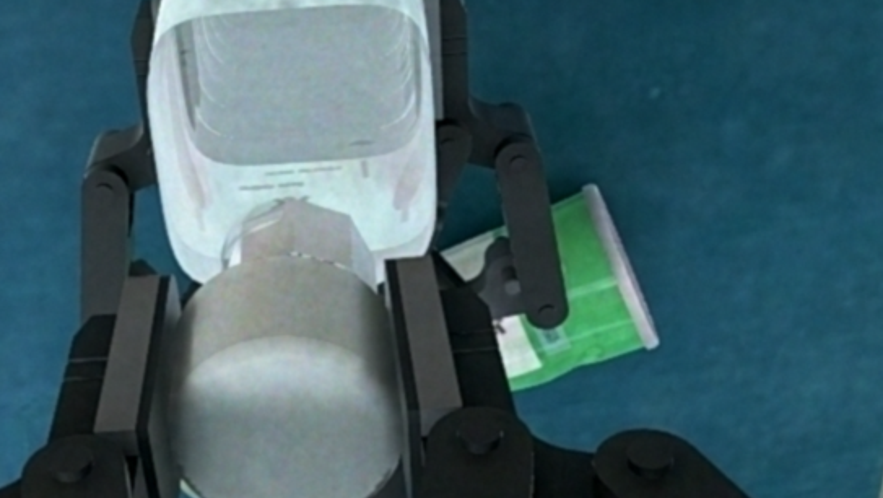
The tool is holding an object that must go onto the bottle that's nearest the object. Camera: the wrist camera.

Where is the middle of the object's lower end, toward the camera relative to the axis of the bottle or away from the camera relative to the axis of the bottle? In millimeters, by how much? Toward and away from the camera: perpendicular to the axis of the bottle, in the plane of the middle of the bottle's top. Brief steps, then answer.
Leading end at [285, 349], bottle at [300, 319]
Gap along the axis ≈ 28.7 mm
Pushed straight on, it lands at [288, 246]
Its miss has a component of 72.9 px toward the camera
Scale that way ≈ 5.07 px/mm
Offset = 72.9 / 5.07 = 14.4 mm
Answer: Toward, 14.4 mm
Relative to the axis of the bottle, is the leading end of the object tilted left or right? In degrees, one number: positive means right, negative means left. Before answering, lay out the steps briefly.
Leading end at [285, 349]
20 mm back along its center line: [285, 438]
If it were straight, that would be at [283, 438]
The difference has a component of 2.4 px right
At about 7.59 px/mm, that's 2.4 / 7.59 = 0.3 mm
Its back end leans asin(0.3 / 20) = 1° that way, so its leading end points left
Answer: -1
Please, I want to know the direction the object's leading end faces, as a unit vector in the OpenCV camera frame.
[-0.01, -0.52, 0.86]
